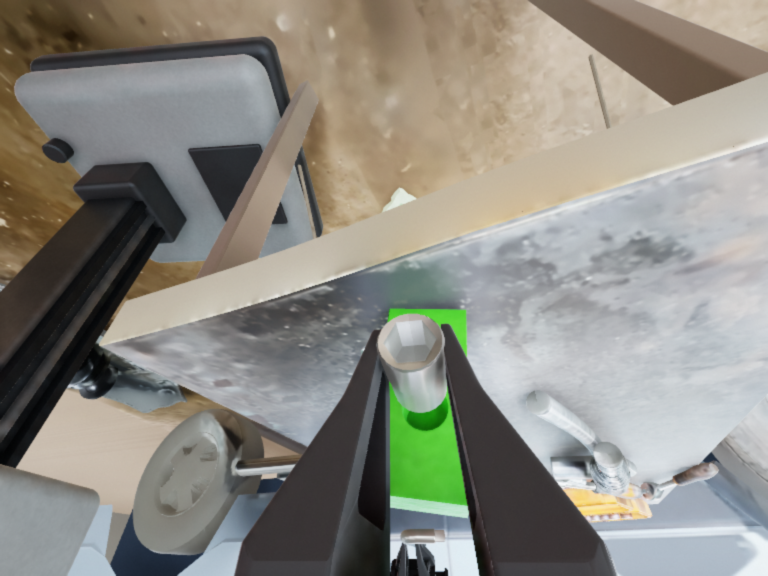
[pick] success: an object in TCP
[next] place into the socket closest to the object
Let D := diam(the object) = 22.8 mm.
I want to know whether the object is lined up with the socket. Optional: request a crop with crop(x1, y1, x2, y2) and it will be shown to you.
crop(330, 350, 510, 530)
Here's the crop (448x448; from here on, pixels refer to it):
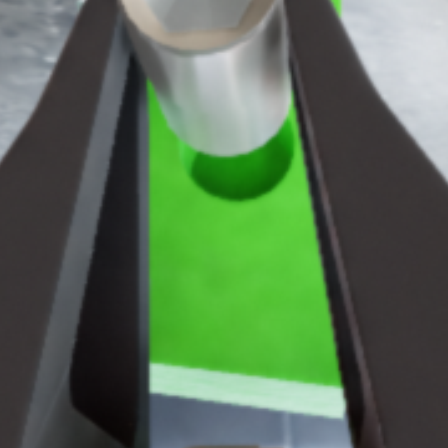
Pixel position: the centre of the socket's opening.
(235, 141)
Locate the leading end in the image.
(225, 92)
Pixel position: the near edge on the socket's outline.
(247, 200)
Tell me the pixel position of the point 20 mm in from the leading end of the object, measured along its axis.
(212, 37)
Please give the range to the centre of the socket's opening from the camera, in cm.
18.9 cm
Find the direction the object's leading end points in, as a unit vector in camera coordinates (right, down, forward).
[0.18, 0.63, 0.76]
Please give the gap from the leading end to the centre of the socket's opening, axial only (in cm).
4.0 cm
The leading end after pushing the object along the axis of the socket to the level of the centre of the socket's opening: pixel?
(240, 175)
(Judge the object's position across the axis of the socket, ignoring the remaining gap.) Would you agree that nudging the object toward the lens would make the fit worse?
Yes
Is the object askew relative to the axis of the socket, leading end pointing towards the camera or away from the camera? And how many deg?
0°
